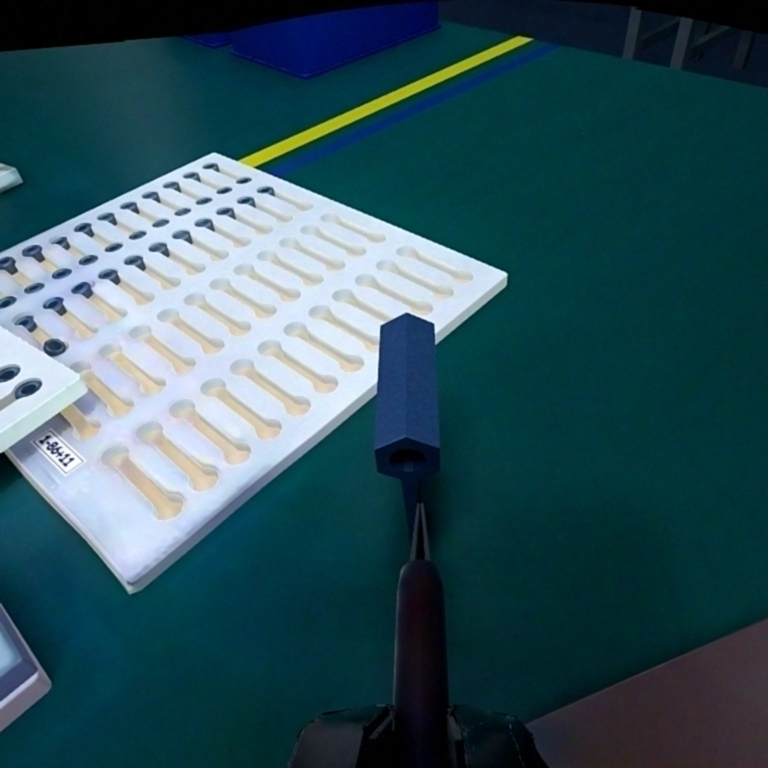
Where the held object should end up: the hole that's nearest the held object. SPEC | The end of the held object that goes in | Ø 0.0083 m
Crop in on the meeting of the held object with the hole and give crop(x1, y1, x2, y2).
crop(310, 380, 560, 630)
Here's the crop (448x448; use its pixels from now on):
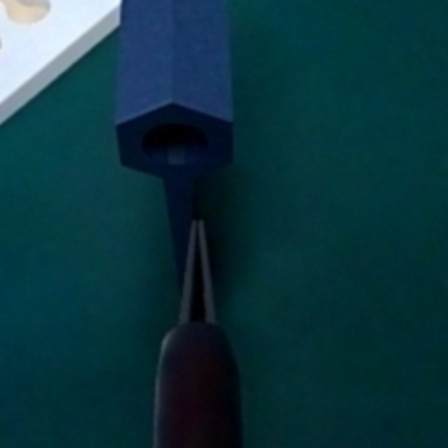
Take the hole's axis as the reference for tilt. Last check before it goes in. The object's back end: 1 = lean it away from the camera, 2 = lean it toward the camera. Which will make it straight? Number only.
1
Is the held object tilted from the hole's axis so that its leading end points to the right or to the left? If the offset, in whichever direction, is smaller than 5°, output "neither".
neither
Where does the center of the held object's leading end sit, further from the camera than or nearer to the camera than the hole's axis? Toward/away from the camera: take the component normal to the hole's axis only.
Nearer
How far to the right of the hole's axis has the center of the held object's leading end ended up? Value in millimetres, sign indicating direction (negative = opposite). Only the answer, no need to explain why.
3.0
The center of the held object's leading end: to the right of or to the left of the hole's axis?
Right
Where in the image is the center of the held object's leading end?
(197, 222)
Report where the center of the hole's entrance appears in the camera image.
(175, 144)
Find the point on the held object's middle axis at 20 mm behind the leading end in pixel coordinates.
(198, 330)
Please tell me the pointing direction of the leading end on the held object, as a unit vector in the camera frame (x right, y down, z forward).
[0.05, -0.43, 0.90]
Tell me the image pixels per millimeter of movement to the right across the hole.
7.3
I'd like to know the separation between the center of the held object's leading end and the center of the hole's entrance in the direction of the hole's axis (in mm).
13.2
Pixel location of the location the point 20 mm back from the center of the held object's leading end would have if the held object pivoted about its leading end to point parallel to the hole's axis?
(200, 368)
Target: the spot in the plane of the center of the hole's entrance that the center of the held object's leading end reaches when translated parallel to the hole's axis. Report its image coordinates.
(196, 141)
